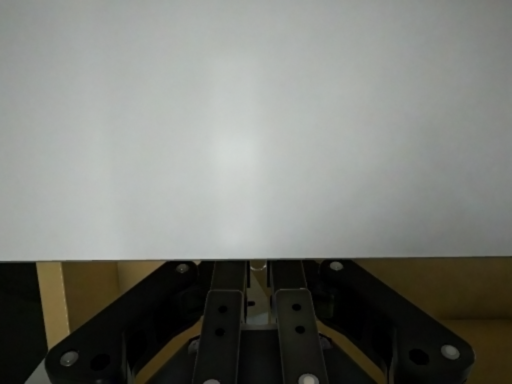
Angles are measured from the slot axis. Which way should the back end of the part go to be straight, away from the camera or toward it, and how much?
Away from the camera, 9 degrees.
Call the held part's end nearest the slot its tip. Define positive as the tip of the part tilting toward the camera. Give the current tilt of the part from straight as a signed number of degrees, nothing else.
-9
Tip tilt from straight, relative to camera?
9° away from the camera.
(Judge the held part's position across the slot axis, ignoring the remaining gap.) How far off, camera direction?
5.9 mm too close to the camera.
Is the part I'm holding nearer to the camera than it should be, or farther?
It's nearer than it should be.
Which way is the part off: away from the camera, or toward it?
toward
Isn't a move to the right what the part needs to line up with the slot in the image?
No
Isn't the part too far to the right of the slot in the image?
Yes
